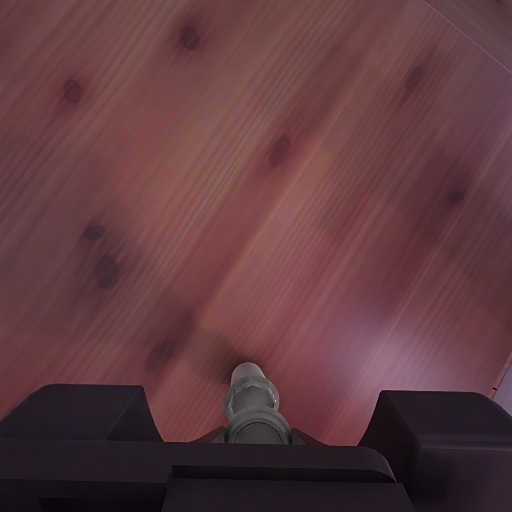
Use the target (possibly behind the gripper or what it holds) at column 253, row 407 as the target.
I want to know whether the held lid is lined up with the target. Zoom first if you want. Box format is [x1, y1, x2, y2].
[190, 330, 360, 500]
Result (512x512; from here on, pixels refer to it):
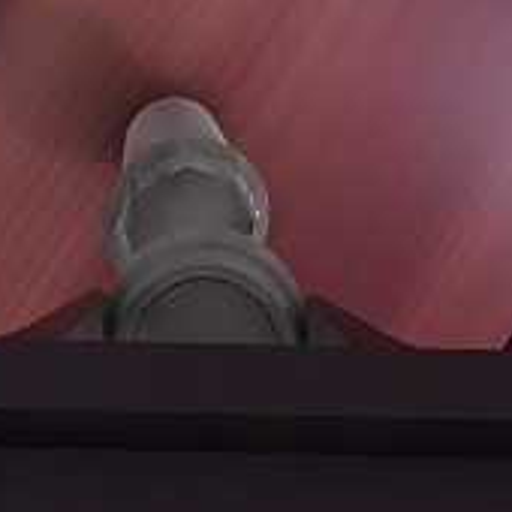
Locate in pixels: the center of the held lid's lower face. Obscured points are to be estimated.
[205, 333]
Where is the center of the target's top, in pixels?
[189, 232]
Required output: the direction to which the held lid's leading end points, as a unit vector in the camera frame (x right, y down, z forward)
[0.01, 0.08, 1.00]
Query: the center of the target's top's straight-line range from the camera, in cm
18.5 cm
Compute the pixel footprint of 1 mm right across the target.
4.9
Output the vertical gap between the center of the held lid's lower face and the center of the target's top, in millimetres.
26.4 mm
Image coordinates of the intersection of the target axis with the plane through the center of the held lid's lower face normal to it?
[207, 322]
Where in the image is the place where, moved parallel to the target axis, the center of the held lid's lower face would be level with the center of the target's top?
[187, 241]
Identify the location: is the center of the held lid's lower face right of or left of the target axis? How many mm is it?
left, 0.8 mm
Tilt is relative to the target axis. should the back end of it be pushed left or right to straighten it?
right
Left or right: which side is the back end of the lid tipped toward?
Left
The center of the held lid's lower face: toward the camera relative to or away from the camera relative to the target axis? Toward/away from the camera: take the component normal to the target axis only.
away
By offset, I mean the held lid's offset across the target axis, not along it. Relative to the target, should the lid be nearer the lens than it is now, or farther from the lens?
Nearer
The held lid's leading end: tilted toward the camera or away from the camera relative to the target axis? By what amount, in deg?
away, 7°
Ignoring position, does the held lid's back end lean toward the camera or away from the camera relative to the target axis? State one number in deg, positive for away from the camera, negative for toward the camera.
-7
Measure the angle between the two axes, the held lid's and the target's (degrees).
9°
